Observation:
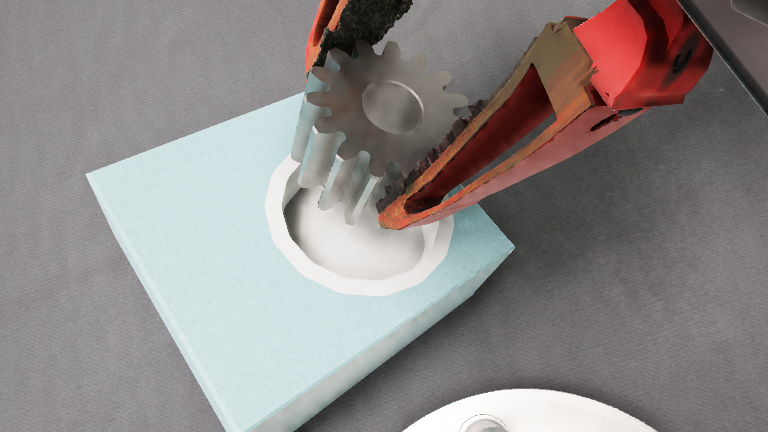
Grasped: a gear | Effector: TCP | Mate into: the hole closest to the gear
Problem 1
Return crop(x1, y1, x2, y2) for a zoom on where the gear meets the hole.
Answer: crop(180, 0, 550, 370)
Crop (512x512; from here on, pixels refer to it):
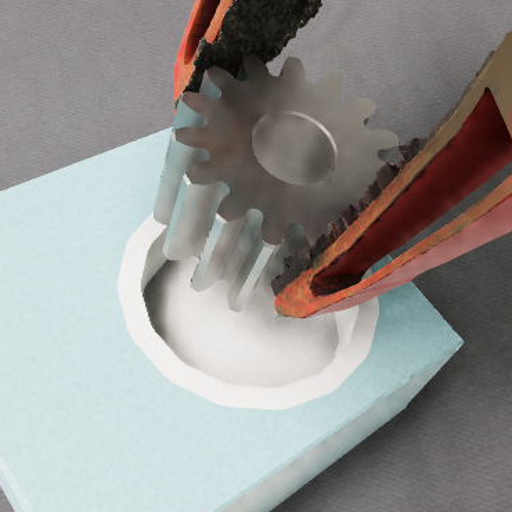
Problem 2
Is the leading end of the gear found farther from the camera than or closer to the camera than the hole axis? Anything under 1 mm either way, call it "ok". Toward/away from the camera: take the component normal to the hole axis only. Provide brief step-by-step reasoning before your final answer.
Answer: Leading end at (258, 222), hole at (252, 286)
Gap along the axis ≈ 8.3 mm
Pushed straight in, it lands at (251, 246)
Its miss has a component of 38.2 px farther from the camera
Scale that way ≈ 3.91 px/mm
Offset = 38.2 / 3.91 = 9.8 mm
So: Farther
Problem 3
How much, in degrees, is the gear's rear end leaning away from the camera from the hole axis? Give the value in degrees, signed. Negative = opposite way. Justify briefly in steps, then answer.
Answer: If it were straight, the gear would be seen about 38° from end-on
It's seen about 35° from end-on
Its rear end leans 38 - 35 = 3° closer to the camera, so its leading end points farther from the camera
So: -3
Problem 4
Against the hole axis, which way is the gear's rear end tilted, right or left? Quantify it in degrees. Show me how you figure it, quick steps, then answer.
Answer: Leading end at (258, 222)
20 mm back along its center line: (286, 164)
If it were straight, that would be at (278, 156)
The difference has a component of 9.9 px right
At about 5.57 px/mm, that's 9.9 / 5.57 = 1.8 mm
Its rear end leans asin(1.8 / 20) = 5° that way, so its leading end points left
So: 5° right
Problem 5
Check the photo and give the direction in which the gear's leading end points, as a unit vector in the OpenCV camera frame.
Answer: [-0.28, 0.43, 0.86]
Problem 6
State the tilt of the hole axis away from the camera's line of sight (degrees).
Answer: 33
